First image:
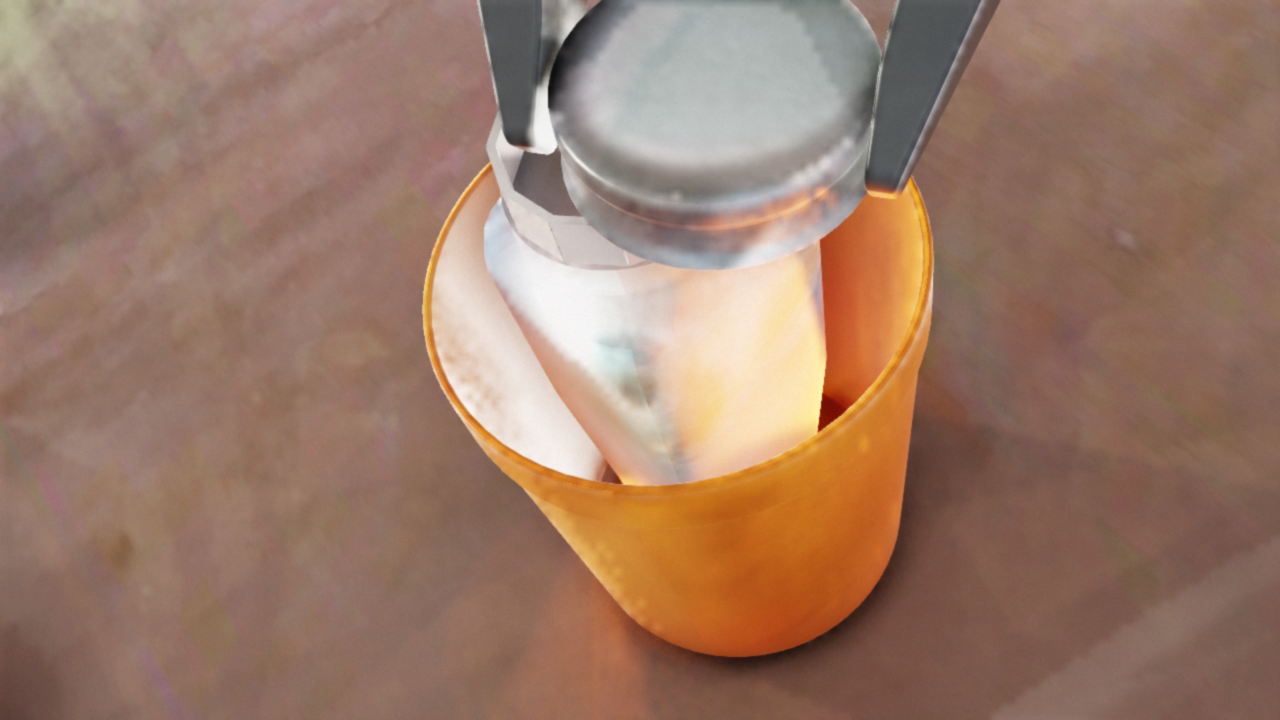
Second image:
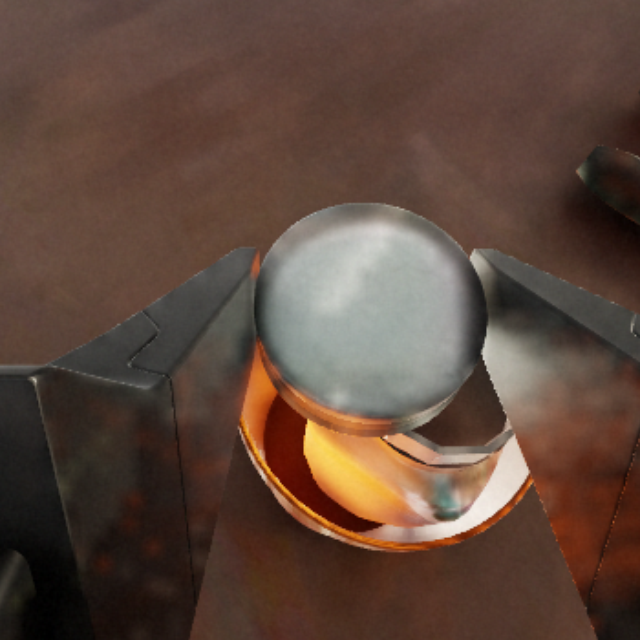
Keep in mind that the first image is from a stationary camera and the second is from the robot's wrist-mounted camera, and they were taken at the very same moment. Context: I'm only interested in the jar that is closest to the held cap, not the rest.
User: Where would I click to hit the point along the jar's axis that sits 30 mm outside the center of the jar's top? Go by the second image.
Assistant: [504, 294]
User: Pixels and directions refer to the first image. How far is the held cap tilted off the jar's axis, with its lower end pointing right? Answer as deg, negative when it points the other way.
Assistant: -4
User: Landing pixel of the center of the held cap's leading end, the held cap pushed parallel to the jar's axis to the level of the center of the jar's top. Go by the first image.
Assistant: [725, 162]
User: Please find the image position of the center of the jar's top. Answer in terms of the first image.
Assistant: [611, 125]
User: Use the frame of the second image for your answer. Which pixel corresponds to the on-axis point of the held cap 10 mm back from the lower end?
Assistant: [369, 303]
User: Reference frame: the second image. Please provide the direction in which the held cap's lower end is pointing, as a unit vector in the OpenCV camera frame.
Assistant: [-0.02, 0.55, 0.84]
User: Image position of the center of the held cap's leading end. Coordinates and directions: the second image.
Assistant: [363, 324]
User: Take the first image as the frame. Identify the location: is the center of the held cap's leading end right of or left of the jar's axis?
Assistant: right
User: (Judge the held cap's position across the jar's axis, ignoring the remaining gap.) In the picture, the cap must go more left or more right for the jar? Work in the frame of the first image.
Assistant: More left
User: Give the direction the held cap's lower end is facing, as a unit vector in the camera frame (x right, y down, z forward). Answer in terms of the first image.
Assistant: [0.13, 0.53, 0.84]
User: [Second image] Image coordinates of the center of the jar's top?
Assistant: [448, 360]
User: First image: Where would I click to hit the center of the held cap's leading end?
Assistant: [720, 141]
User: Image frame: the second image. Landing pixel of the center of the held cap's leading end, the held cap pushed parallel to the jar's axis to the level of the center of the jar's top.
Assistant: [360, 333]
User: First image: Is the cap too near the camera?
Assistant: Yes
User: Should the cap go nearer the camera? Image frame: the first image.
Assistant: No
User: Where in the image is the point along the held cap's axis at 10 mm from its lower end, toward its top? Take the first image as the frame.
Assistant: [714, 88]
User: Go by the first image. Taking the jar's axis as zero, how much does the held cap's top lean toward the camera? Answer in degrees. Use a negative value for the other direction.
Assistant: 1
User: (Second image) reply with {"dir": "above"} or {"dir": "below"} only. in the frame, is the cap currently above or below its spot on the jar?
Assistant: {"dir": "above"}
